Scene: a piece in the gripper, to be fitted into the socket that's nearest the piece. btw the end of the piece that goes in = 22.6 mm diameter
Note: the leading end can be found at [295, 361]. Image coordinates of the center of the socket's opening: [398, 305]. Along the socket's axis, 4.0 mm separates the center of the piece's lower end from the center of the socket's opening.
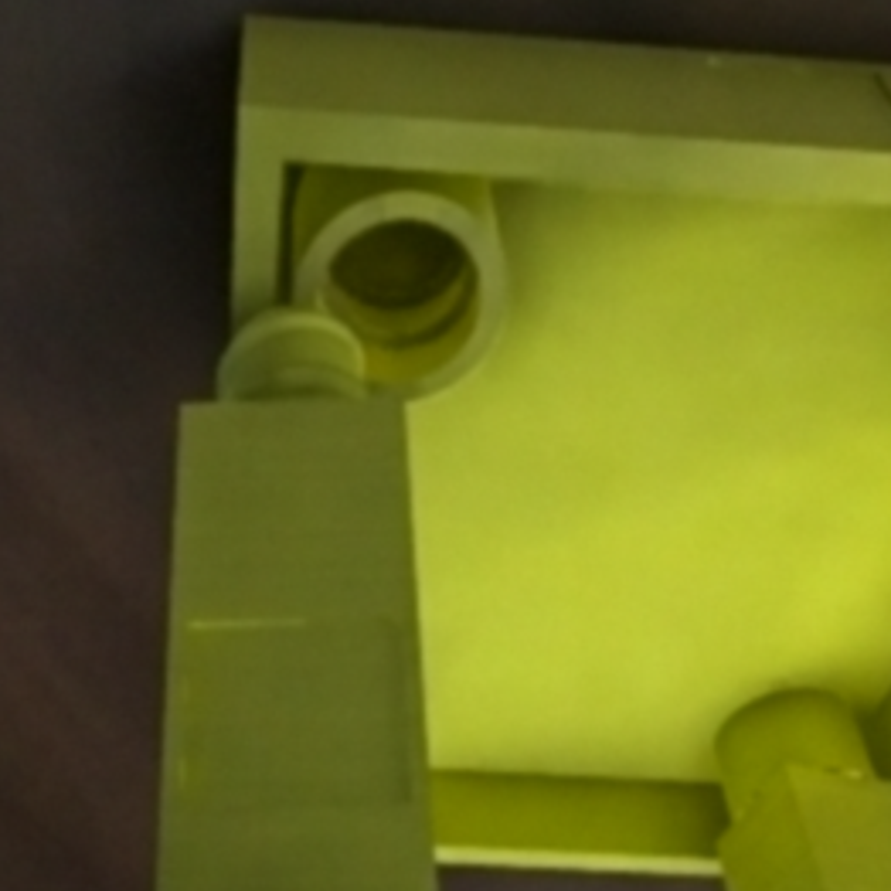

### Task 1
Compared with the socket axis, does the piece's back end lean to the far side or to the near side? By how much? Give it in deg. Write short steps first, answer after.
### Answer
Leading end at [295, 361]
50 mm back along its center line: [298, 620]
If it were straight, that would be at [294, 578]
The difference has a component of 45.1 px to the far side
At about 5.96 px/mm, that's 45.1 / 5.96 = 7.6 mm
Its back end leans asin(7.6 / 50) = 9° that way, so its leading end points to the near side
So: 9° to the far side
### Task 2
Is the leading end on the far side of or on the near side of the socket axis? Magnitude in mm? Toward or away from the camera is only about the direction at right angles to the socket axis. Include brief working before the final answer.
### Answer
Leading end at [295, 361], socket at [398, 305]
Gap along the axis ≈ 4.0 mm
Pushed straight in, it lands at [295, 346]
Its miss has a component of 33.5 px to the far side
Scale that way ≈ 6.39 px/mm
Offset = 33.5 / 6.39 = 5.2 mm
So: 5.2 mm to the far side
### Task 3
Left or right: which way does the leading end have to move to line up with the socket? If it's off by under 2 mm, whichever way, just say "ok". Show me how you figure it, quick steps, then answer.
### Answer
Leading end at [295, 361], socket at [398, 305]
Gap along the axis ≈ 4.0 mm
Pushed straight in, it lands at [295, 346]
Its miss has a component of 104.4 px left
Scale that way ≈ 6.58 px/mm
Offset = 104.4 / 6.58 = 15.9 mm
So: Right
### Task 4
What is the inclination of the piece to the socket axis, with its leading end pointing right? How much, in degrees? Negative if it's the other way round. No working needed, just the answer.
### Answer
0
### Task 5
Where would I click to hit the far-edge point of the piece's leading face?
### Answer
[300, 416]
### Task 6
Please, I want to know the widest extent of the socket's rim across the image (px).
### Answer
172
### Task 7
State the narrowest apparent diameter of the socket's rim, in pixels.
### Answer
157
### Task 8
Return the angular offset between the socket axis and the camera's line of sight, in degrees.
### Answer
29
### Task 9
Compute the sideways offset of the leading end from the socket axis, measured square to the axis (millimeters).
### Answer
16.7
